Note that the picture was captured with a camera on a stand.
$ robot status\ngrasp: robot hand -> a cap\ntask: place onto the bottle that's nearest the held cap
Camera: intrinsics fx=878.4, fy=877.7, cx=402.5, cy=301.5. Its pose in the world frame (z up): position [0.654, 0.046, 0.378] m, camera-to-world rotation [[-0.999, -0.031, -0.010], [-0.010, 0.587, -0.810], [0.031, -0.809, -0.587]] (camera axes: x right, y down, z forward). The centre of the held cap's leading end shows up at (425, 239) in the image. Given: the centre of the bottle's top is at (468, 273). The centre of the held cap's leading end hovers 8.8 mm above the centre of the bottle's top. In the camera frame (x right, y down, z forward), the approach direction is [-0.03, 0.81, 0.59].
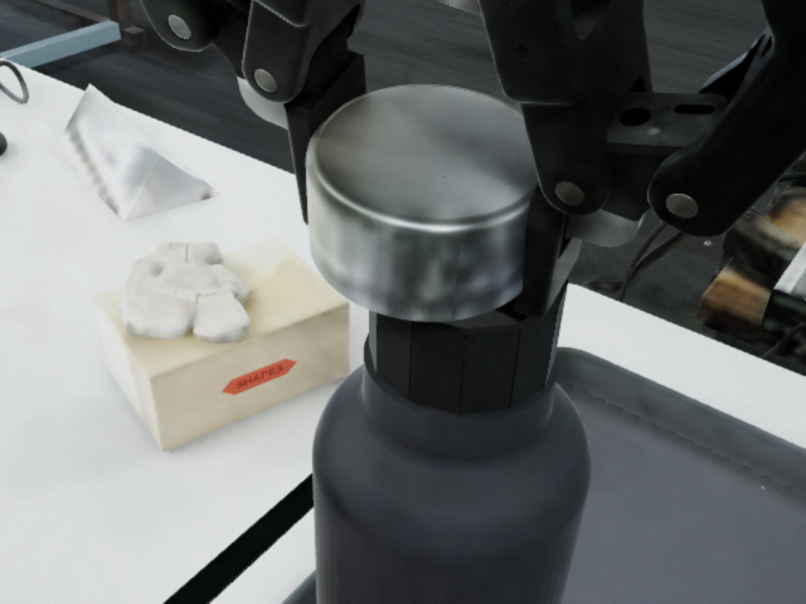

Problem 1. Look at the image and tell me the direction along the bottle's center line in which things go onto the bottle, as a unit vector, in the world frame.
[0.00, 0.00, -1.00]
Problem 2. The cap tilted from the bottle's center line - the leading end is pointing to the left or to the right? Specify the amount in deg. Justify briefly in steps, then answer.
Leading end at (425, 239)
20 mm back along its center line: (431, 163)
If it were straight, that would be at (430, 155)
The difference has a component of 1.9 px to the right
At about 4.97 px/mm, that's 1.9 / 4.97 = 0.4 mm
Its tail end leans asin(0.4 / 20) = 1° that way, so its leading end points to the left
So: 1° left
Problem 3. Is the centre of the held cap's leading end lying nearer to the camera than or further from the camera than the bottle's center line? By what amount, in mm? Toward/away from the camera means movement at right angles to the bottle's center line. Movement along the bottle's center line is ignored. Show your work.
Leading end at (425, 239), bottle at (468, 273)
Gap along the axis ≈ 8.8 mm
Pushed straight on, it lands at (423, 273)
Its miss has a component of 2.7 px nearer to the camera
Scale that way ≈ 2.51 px/mm
Offset = 2.7 / 2.51 = 1.1 mm
So: 1.1 mm nearer
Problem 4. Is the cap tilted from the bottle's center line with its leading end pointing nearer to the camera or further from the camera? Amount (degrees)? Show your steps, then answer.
Leading end at (425, 239)
20 mm back along its center line: (431, 163)
If it were straight, that would be at (430, 155)
The difference has a component of 7.2 px nearer to the camera
At about 2.26 px/mm, that's 7.2 / 2.26 = 3.2 mm
Its tail end leans asin(3.2 / 20) = 9° that way, so its leading end points further from the camera
So: 9° further
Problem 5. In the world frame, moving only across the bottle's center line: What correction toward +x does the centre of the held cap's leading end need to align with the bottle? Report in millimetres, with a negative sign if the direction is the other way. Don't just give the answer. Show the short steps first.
Move to the right ≈ 10.0 mm, along [-1.00, 0.07, 0.00]
Move further from the camera ≈ 1.1 mm, along [-0.07, -1.00, 0.00]
x: 10.0 × -1.0 + 1.1 × -0.07 = -10.1 mm
So: -10.1
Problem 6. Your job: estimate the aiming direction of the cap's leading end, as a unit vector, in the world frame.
[0.01, -0.16, -0.99]
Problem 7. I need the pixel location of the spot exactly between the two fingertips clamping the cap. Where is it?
(438, 248)
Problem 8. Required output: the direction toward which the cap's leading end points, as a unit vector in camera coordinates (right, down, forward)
[-0.04, 0.70, 0.71]
